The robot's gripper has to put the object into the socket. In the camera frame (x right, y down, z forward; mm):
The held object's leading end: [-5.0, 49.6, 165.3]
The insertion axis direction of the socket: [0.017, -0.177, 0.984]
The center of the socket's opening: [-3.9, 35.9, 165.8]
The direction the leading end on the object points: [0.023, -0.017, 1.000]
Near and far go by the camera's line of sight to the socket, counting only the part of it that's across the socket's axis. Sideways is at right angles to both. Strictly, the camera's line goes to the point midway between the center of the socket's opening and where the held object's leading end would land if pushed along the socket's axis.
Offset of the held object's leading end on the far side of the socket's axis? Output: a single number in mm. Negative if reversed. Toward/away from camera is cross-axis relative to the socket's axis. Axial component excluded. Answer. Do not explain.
13.4

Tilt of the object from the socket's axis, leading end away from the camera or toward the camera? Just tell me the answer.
Away

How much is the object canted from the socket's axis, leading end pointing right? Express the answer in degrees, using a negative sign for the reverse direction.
1.3
